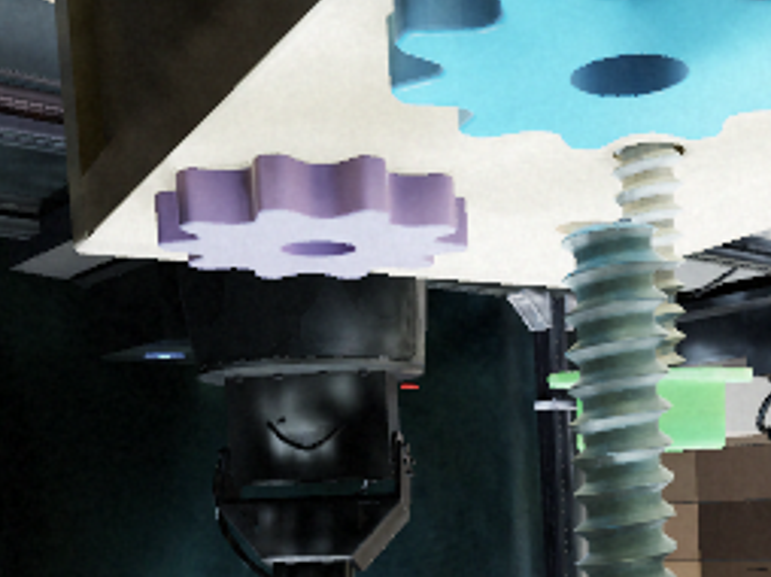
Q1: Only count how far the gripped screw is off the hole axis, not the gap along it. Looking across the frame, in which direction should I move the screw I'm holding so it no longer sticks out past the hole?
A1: To the right.

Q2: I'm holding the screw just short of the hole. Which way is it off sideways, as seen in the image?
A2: Left.

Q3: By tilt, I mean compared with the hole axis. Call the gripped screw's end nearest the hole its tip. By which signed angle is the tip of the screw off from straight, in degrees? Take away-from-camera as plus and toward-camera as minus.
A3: -4°

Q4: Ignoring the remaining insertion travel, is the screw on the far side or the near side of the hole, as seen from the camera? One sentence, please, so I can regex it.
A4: It is on the near side.

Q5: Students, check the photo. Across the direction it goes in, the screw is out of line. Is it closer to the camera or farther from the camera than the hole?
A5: Closer
